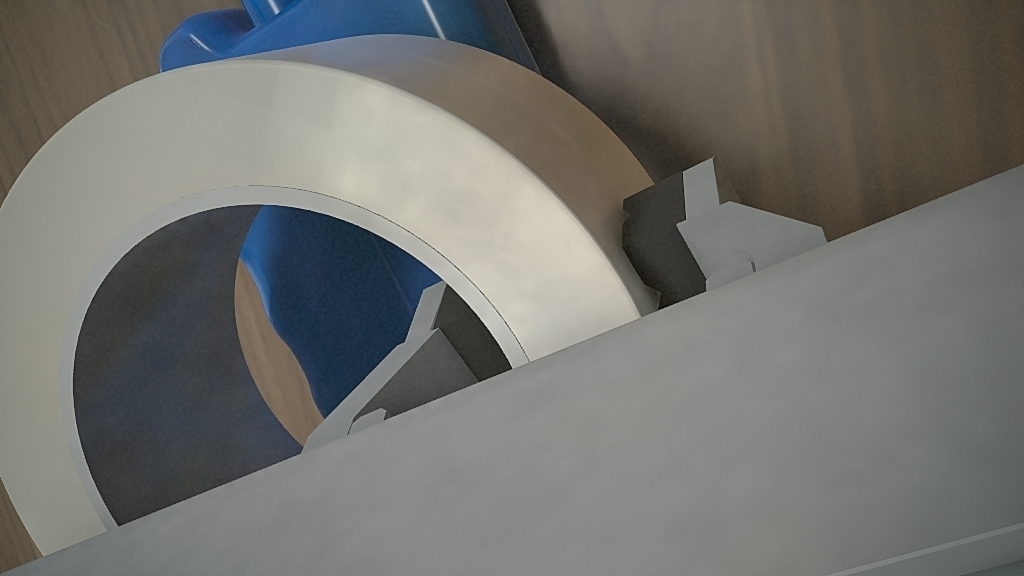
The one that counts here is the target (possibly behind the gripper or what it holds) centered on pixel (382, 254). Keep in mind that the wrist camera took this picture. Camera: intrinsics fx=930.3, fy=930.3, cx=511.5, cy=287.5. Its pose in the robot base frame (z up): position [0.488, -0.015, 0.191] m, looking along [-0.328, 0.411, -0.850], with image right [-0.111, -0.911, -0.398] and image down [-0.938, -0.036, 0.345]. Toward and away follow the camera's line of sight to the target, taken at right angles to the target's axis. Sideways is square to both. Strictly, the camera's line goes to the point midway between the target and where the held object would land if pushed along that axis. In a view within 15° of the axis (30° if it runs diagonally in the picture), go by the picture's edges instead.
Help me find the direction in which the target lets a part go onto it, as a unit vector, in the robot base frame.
[0.00, 0.00, -1.00]
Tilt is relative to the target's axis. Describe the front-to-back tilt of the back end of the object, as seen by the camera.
Leaning toward the camera
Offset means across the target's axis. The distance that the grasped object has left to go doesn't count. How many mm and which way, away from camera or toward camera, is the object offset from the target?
7.2 mm toward the camera.
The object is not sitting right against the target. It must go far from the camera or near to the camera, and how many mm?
Far from the camera, by 7.2 mm.
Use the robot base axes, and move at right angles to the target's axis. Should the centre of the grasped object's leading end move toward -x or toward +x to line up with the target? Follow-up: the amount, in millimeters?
+x, 10.6 mm
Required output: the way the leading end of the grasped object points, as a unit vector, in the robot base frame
[-0.03, 0.16, -0.99]
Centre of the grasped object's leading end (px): (408, 333)
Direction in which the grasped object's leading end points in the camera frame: [0.25, -0.32, 0.91]
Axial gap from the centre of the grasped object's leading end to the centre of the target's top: 17.7 mm
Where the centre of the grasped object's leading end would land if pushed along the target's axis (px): (448, 302)
